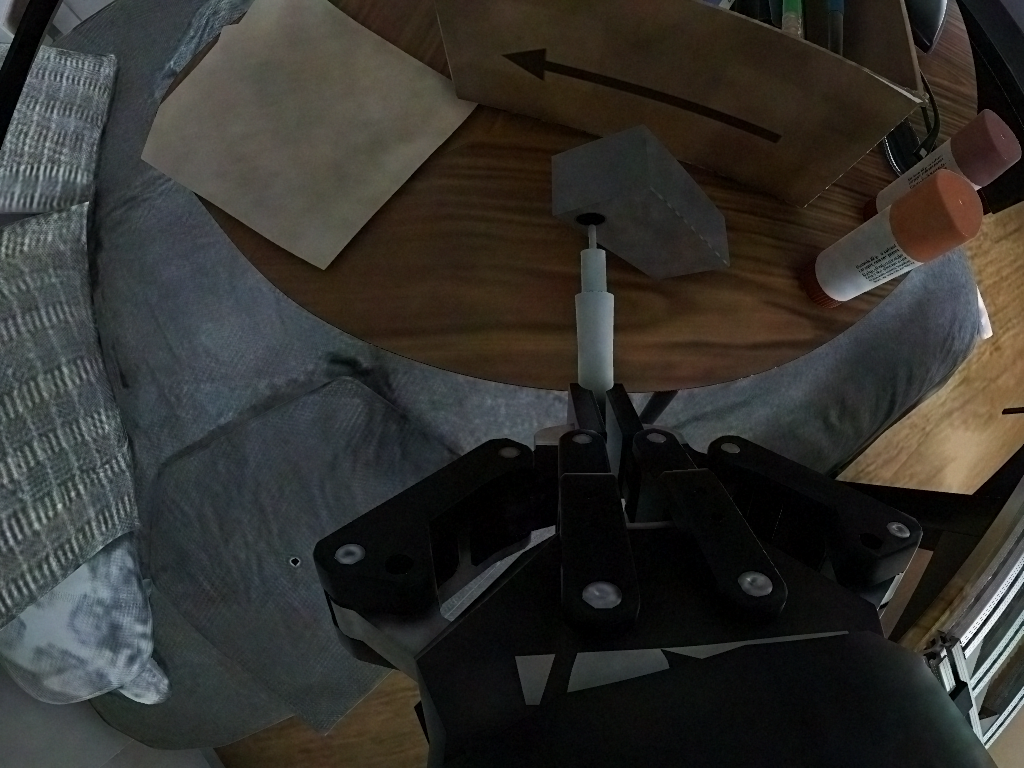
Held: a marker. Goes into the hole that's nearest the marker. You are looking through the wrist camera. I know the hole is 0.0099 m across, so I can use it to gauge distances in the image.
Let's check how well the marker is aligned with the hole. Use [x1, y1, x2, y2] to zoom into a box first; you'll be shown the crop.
[530, 180, 640, 290]
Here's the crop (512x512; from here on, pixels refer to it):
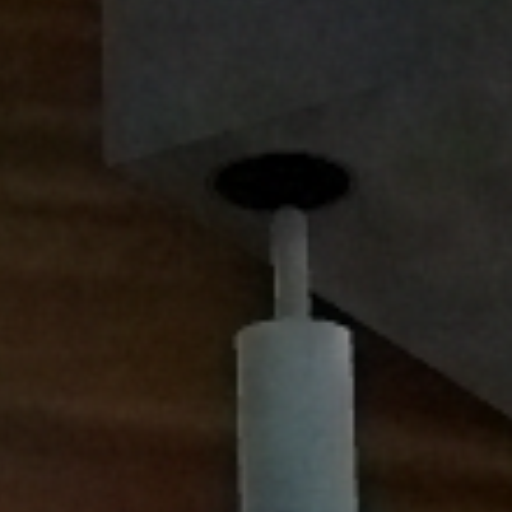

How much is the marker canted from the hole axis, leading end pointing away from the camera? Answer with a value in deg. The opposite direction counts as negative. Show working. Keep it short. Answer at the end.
If it were straight, the marker would be seen about 65° from end-on
It's seen about 70° from end-on
Its rear end leans 70 - 65 = 5° away from the camera, so its leading end points toward the camera
=> -5

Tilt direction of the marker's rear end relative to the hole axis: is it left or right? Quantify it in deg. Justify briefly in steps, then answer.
Leading end at [288, 206]
20 mm back along its center line: [297, 467]
If it were straight, that would be at [296, 461]
The difference has a component of 0.4 px right
At about 13.99 px/mm, that's 0.4 / 13.99 = 0.0 mm
Its rear end leans asin(0.0 / 20) = 0° that way
=> 0°

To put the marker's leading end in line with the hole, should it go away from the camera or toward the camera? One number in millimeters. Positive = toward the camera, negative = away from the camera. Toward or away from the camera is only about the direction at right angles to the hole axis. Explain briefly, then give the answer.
Leading end at [288, 206], hole at [282, 183]
Gap along the axis ≈ 1.0 mm
Pushed straight in, it lands at [288, 193]
Its miss has a component of 10.4 px away from the camera
Scale that way ≈ 5.76 px/mm
Offset = 10.4 / 5.76 = 1.8 mm
=> 1.8
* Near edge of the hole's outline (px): [280, 153]
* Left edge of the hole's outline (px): [213, 185]
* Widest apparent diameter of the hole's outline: 135 px
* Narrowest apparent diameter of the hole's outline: 57 px
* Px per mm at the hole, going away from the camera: 5.8
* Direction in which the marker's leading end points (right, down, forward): [0.00, -1.00, 0.05]
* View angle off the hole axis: 65°
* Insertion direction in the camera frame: [0.02, -0.99, 0.13]
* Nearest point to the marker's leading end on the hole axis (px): [282, 196]
